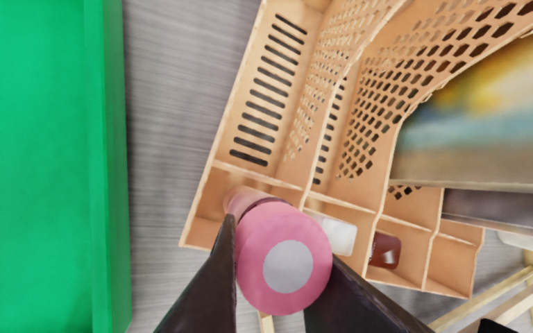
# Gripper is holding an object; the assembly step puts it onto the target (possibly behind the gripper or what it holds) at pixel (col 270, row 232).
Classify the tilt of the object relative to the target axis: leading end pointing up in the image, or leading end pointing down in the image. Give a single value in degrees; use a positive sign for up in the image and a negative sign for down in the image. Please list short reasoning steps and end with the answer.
Leading end at (273, 242)
20 mm back along its center line: (284, 260)
If it were straight, that would be at (288, 258)
The difference has a component of 1.6 px down in the image
At about 2.31 px/mm, that's 1.6 / 2.31 = 0.7 mm
Its tail end leans asin(0.7 / 20) = 2° that way, so its leading end points up in the image
=> 2
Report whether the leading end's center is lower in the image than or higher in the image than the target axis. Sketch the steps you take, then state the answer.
Leading end at (273, 242), target at (270, 232)
Gap along the axis ≈ 7.8 mm
Pushed straight on, it lands at (269, 237)
Its miss has a component of 5.0 px down in the image
Scale that way ≈ 1.72 px/mm
Offset = 5.0 / 1.72 = 2.9 mm
=> Lower
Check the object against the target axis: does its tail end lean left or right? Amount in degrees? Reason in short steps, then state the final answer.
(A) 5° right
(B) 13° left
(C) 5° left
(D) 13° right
Leading end at (273, 242)
20 mm back along its center line: (284, 260)
If it were straight, that would be at (288, 258)
The difference has a component of 3.3 px left
At about 2.12 px/mm, that's 3.3 / 2.12 = 1.6 mm
Its tail end leans asin(1.6 / 20) = 5° that way, so its leading end points right
=> C
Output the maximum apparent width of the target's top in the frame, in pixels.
73 px
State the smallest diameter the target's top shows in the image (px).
64 px
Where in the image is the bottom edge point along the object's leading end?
(273, 282)
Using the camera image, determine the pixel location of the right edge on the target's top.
(302, 228)
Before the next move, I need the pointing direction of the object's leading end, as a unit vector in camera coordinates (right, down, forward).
[-0.22, 0.00, 0.98]
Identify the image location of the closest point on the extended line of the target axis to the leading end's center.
(275, 236)
